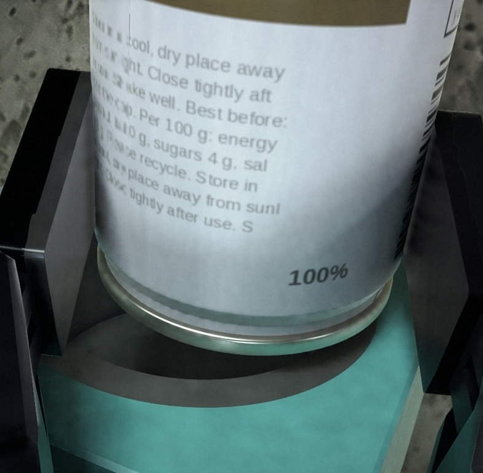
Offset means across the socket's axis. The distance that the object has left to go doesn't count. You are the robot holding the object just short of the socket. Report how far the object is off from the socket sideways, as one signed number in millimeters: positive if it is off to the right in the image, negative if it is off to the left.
+9 mm

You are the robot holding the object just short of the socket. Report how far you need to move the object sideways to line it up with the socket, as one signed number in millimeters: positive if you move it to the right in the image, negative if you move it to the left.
-9 mm

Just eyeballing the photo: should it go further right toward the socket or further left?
It should go further left.

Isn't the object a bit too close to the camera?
Yes

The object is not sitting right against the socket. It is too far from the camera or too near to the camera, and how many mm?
Too near to the camera, by 1 mm.

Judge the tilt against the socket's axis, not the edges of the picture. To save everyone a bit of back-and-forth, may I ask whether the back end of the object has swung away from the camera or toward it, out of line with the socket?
Toward
